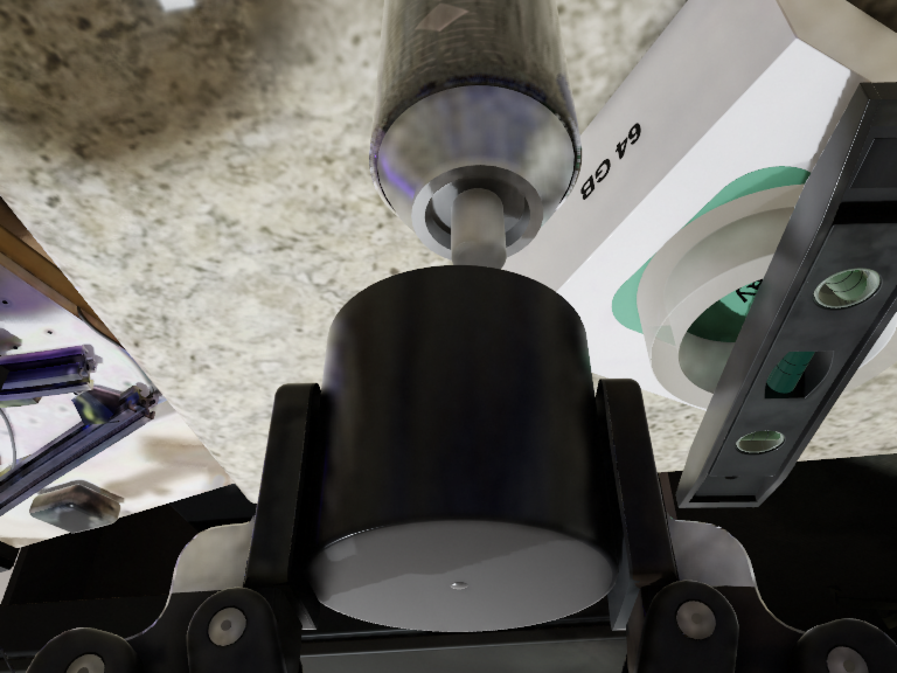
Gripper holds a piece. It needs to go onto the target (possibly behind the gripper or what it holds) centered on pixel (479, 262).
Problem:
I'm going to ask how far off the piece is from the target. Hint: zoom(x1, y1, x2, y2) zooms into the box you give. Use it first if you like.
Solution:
zoom(290, 180, 670, 560)
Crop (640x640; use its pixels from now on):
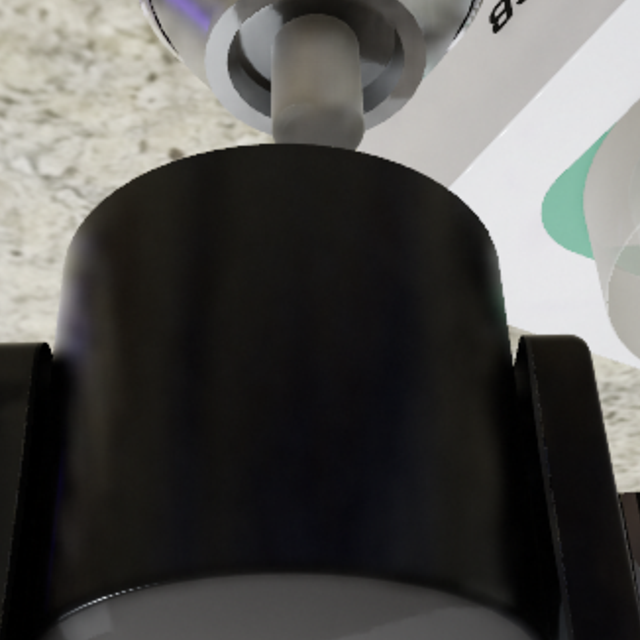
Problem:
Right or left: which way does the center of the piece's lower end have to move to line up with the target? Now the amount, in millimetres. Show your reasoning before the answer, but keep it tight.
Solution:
Leading end at [281, 290], target at [318, 138]
Gap along the axis ≈ 23.0 mm
Pushed straight on, it lands at [279, 148]
Its miss has a component of 39.1 px left
Scale that way ≈ 7.75 px/mm
Offset = 39.1 / 7.75 = 5.0 mm
Answer: 5.0 mm right
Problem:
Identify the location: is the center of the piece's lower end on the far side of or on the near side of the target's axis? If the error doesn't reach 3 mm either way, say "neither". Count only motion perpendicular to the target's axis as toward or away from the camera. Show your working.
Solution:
Leading end at [281, 290], target at [318, 138]
Gap along the axis ≈ 23.0 mm
Pushed straight on, it lands at [279, 148]
Its miss has a component of 9.5 px to the far side
Scale that way ≈ 5.42 px/mm
Offset = 9.5 / 5.42 = 1.8 mm
Answer: neither
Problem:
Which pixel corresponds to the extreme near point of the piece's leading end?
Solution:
[274, 140]
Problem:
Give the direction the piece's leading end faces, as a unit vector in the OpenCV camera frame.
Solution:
[0.00, -0.79, 0.61]
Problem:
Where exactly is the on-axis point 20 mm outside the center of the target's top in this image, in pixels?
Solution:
[323, 260]
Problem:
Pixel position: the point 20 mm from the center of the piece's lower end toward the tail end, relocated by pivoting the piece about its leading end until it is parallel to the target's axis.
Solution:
[283, 436]
